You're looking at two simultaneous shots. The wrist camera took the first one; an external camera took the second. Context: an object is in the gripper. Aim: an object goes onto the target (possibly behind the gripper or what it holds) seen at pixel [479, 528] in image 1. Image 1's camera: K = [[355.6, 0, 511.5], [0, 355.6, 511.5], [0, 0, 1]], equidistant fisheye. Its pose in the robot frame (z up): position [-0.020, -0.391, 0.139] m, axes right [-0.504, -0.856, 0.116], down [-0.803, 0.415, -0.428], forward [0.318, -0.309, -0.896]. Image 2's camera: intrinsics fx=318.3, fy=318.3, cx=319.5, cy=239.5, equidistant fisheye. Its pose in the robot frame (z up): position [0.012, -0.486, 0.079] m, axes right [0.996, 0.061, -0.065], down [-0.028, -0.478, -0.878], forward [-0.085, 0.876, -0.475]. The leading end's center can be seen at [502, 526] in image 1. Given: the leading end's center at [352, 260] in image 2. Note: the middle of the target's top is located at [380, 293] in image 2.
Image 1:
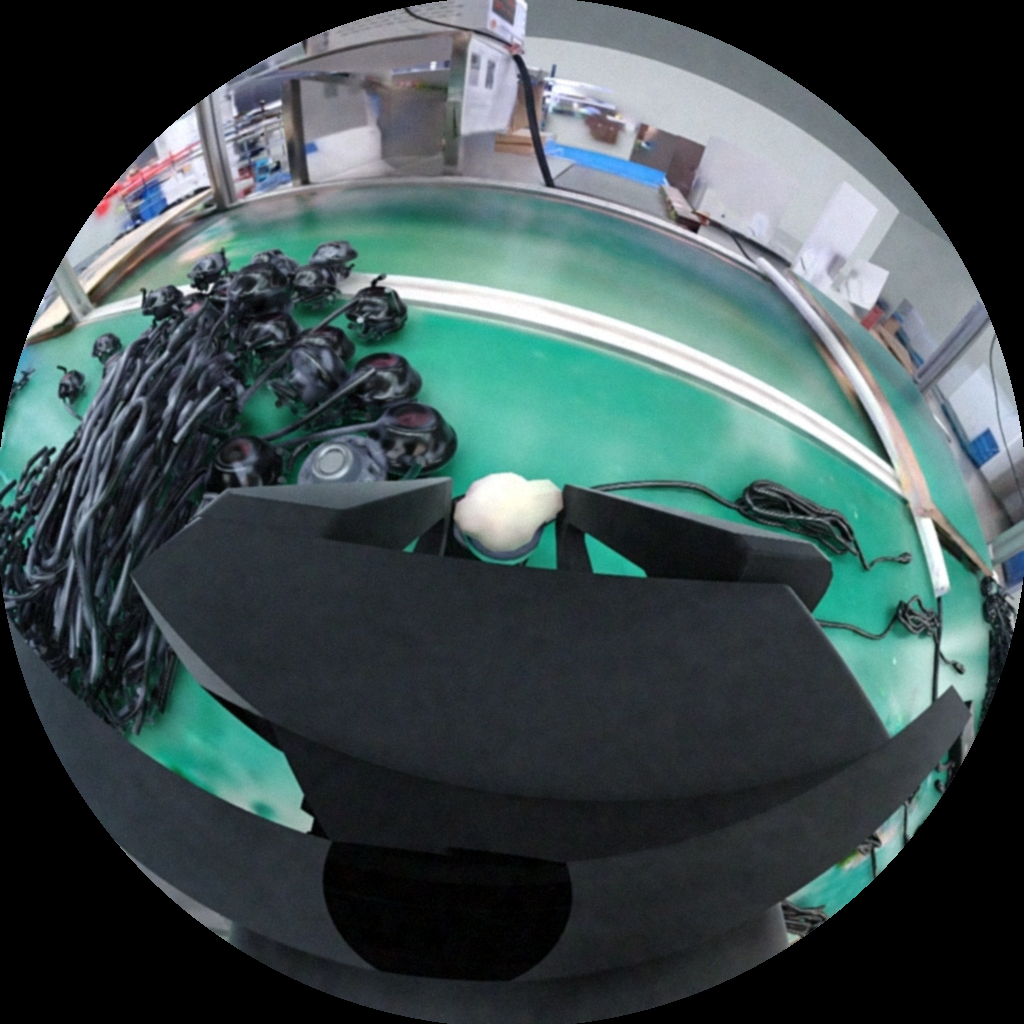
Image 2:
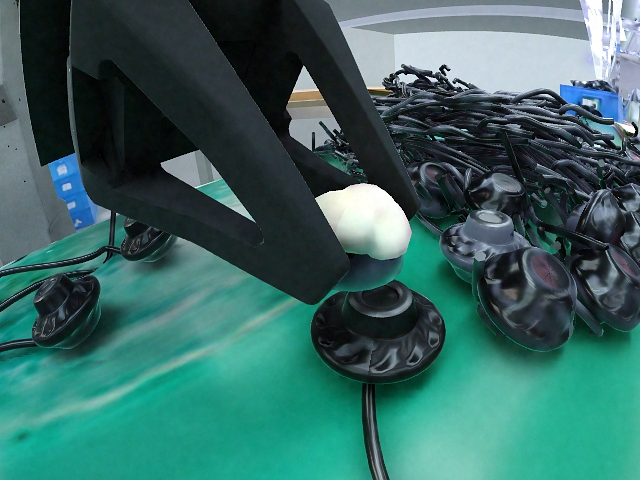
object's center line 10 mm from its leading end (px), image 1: [505, 513]
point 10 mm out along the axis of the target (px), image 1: [480, 516]
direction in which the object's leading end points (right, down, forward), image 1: [-0.11, 0.41, 0.90]
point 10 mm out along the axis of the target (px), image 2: [381, 263]
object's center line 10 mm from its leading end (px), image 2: [350, 223]
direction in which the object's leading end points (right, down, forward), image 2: [0.08, 0.88, 0.46]
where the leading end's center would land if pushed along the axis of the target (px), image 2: [352, 302]
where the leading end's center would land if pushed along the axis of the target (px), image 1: [498, 542]

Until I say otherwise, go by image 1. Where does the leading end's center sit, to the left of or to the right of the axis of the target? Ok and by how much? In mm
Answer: 7.5 mm right

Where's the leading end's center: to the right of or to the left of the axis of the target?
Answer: right

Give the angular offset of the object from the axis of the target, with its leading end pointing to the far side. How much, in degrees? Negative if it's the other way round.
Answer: +1

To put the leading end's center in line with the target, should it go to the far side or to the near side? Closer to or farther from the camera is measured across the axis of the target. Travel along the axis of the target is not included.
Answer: far side

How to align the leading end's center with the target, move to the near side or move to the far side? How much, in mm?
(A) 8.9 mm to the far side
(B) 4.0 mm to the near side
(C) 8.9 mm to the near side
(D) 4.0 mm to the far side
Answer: D

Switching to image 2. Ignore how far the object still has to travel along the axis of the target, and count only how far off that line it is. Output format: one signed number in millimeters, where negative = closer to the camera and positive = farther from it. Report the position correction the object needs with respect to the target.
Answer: 4.1

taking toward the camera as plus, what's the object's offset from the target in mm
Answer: +4.1 mm
